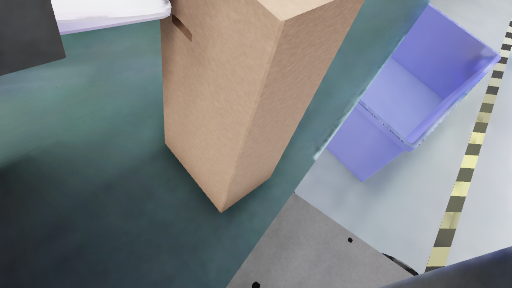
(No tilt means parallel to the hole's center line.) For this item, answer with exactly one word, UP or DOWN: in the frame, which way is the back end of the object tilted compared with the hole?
UP
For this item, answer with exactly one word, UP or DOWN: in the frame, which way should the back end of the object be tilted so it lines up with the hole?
DOWN
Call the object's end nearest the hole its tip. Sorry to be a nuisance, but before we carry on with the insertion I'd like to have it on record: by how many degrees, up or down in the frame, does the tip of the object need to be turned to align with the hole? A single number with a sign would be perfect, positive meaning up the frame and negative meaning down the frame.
+8°
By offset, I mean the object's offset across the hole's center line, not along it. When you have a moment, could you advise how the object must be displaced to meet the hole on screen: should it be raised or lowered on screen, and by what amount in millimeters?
Lowered, 7.9 mm
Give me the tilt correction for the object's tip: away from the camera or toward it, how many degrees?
Toward the camera, 7°
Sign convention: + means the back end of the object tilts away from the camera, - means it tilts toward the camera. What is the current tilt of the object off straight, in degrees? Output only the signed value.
-7
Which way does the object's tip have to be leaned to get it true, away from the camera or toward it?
Toward
